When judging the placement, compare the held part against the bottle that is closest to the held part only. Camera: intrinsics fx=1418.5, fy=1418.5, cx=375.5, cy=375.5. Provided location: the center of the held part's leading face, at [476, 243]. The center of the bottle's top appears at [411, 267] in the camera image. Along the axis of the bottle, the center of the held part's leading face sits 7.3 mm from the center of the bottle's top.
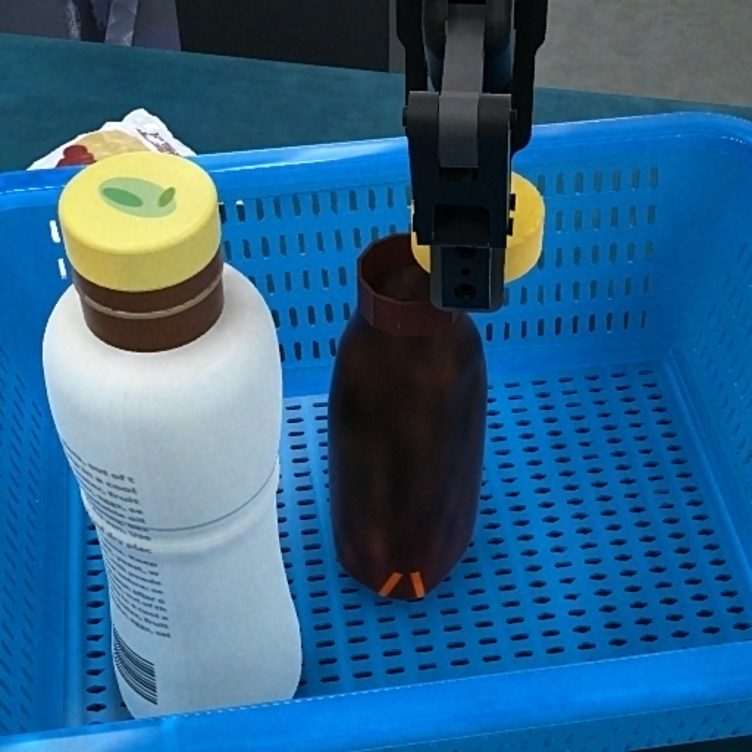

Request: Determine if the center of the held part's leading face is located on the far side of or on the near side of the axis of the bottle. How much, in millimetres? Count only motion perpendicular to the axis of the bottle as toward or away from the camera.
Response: Far side, 4 mm
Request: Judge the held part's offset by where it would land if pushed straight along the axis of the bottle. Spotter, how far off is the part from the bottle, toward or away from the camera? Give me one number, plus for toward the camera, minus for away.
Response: -4 mm
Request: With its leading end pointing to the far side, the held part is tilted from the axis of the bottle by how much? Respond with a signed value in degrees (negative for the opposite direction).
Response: 0
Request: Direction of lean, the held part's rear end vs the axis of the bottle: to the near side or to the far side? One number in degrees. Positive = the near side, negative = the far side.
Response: 0
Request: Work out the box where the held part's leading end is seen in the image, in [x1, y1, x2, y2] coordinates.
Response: [411, 202, 541, 287]
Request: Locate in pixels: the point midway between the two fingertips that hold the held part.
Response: [472, 240]
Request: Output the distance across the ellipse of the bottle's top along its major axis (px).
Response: 110 px
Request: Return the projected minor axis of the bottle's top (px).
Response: 73 px
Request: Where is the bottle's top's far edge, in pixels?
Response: [413, 231]
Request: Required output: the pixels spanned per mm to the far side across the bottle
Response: 2.1
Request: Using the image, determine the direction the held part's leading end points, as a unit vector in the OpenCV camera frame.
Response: [0.02, 0.70, 0.72]
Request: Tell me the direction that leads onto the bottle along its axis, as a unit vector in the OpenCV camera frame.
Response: [0.00, 0.69, 0.72]
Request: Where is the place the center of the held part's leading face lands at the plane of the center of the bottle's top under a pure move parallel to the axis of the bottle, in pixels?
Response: [475, 261]
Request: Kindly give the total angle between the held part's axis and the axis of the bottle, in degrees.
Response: 1 degree
